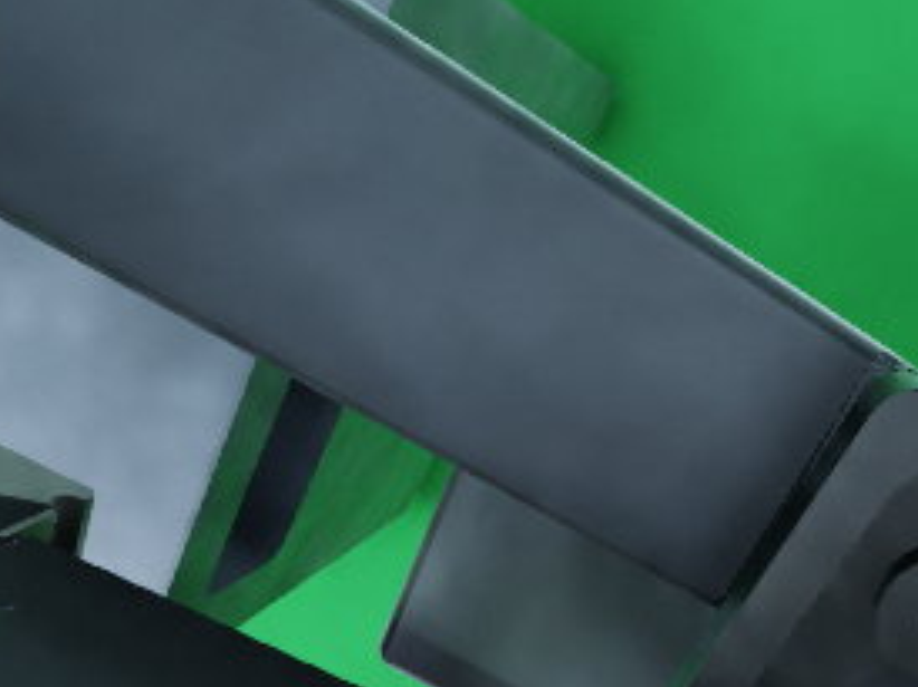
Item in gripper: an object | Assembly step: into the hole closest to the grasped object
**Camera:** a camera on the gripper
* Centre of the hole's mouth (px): (327, 376)
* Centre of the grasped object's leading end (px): (459, 477)
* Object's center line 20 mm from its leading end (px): (560, 535)
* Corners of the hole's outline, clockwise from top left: (400, 108), (465, 127), (277, 556), (200, 603)
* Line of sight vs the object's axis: 77°
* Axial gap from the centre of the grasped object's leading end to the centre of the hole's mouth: 21 mm
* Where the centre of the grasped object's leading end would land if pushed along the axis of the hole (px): (351, 411)
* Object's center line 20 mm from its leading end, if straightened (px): (559, 538)
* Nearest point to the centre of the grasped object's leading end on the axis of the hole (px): (449, 452)

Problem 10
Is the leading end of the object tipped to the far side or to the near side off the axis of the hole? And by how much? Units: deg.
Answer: 2° to the far side

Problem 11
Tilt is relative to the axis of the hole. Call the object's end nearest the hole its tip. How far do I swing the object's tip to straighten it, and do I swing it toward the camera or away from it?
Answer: 2°, toward the camera

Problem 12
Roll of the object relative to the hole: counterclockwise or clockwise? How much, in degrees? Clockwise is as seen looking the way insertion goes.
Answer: 5° counterclockwise

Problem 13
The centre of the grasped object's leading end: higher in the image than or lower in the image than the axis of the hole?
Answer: Lower

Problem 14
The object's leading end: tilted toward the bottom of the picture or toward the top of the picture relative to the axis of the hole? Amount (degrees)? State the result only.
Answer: 2° down

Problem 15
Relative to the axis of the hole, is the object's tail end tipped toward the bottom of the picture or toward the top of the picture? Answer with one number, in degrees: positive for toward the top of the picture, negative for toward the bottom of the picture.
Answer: 2

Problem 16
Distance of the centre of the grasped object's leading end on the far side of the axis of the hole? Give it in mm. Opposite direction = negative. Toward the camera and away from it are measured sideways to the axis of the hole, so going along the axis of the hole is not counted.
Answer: 17

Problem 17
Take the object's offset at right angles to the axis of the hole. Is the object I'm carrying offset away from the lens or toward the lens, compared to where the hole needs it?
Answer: It's offset away from the lens.
